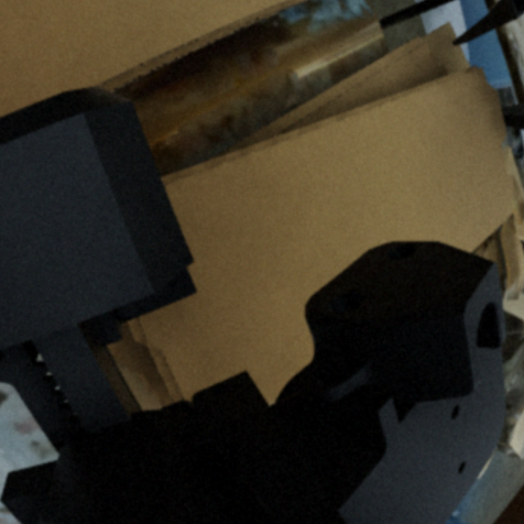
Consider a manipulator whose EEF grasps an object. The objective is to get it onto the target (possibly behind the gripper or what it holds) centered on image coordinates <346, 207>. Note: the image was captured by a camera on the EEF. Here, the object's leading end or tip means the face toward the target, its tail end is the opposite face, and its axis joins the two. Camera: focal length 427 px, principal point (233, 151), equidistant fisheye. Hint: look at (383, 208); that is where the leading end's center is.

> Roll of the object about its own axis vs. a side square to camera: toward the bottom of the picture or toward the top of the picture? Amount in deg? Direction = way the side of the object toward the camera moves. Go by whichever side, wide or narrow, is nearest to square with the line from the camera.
Down, 23°
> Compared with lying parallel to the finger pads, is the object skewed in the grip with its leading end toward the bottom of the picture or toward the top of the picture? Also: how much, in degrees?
Can't tell exactly from this view: probably between 22° up and 20° down. A closer look or another angle would help.
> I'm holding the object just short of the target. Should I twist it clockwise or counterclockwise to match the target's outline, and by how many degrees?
Counterclockwise, 10 degrees.
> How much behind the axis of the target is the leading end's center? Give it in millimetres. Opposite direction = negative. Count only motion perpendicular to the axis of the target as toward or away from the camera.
10.1
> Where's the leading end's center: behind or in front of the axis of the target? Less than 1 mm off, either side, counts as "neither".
Behind
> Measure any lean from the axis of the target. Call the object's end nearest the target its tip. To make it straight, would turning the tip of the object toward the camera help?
Yes
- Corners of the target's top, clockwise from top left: (58, 266), (432, 37), (480, 171), (191, 445)
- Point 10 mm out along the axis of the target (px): (358, 207)
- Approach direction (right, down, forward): [-0.46, 0.08, 0.89]
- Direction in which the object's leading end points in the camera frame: [-0.43, 0.08, 0.90]
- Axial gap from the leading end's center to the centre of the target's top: 20.7 mm
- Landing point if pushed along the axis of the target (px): (358, 208)
